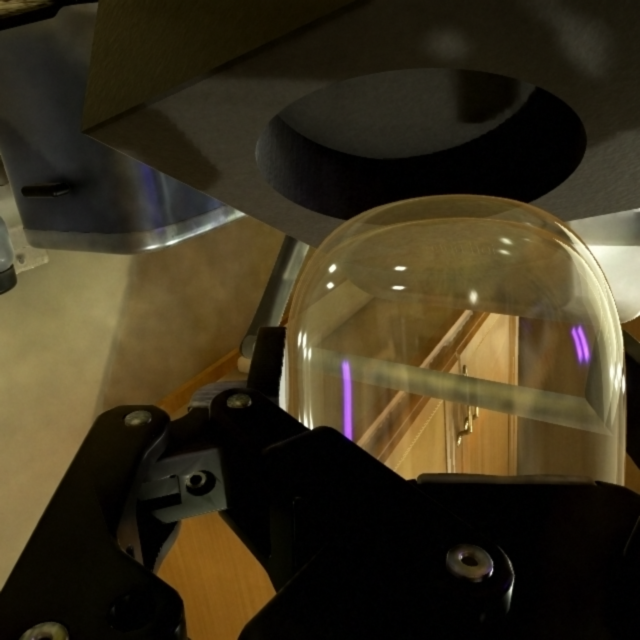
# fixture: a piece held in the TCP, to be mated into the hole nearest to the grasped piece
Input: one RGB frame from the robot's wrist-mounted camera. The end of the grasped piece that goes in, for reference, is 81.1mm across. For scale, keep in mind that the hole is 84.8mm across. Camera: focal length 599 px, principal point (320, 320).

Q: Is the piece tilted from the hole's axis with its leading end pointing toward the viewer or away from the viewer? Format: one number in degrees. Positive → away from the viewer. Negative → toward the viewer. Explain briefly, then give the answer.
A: If it were straight, the piece would be seen about 69° from end-on
It's seen about 71° from end-on
Its rear end leans 71 - 69 = 2° away from the viewer, so its leading end points toward the viewer
Final answer: -2
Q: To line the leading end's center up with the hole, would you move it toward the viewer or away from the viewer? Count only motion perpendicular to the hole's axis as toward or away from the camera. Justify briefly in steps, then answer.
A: Leading end at (441, 226), hole at (414, 167)
Gap along the axis ≈ 14.4 mm
Pushed straight in, it lands at (441, 176)
Its miss has a component of 10.6 px away from the viewer
Scale that way ≈ 1.68 px/mm
Offset = 10.6 / 1.68 = 6.3 mm
Final answer: Toward
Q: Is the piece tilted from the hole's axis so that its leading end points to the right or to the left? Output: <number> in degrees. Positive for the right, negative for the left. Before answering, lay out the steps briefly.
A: Leading end at (441, 226)
50 mm back along its center line: (446, 412)
If it were straight, that would be at (442, 412)
The difference has a component of 4.0 px to the right
At about 4.01 px/mm, that's 4.0 / 4.01 = 1.0 mm
Its rear end leans asin(1.0 / 50) = 1° that way, so its leading end points to the left
Final answer: -1
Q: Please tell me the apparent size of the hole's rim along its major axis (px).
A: 330
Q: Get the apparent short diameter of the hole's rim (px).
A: 157
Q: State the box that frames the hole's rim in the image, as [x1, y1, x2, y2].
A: [256, 68, 586, 226]
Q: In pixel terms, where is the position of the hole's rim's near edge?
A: (409, 69)
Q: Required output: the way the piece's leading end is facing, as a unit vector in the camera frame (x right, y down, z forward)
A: [0.01, -0.98, 0.17]
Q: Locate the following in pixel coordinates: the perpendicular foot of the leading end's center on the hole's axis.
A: (413, 217)
